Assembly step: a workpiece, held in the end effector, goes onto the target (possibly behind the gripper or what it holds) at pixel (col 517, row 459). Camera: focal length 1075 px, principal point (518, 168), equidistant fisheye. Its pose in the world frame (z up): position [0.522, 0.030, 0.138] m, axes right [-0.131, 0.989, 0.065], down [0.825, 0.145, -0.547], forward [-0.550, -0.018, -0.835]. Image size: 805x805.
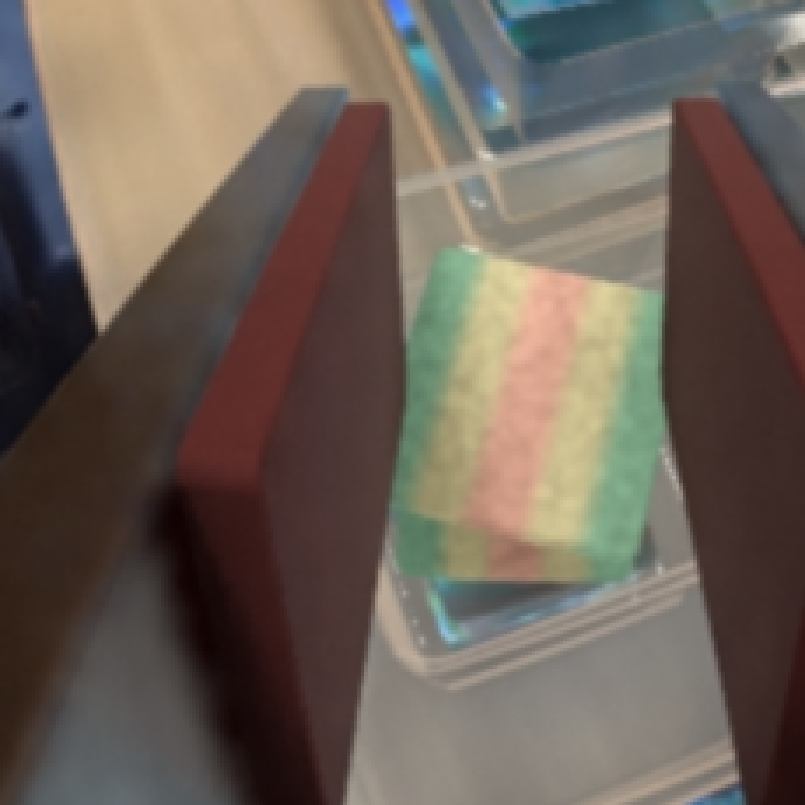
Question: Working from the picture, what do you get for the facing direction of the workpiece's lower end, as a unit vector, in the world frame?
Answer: [-0.01, 0.07, -1.00]
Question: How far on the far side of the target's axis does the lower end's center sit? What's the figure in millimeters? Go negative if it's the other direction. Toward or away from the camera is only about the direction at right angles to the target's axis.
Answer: 0
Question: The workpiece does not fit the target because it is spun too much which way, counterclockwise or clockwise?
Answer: clockwise
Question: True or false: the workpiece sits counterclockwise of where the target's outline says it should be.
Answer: False.
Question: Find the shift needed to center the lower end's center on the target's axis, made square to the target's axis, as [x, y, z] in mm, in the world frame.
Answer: [-0.2, -0.1, 0.0]
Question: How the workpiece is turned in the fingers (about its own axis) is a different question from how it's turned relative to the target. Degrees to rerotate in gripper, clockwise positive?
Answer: -14.7°
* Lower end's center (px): (530, 405)
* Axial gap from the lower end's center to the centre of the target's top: 15 mm
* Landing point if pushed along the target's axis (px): (518, 462)
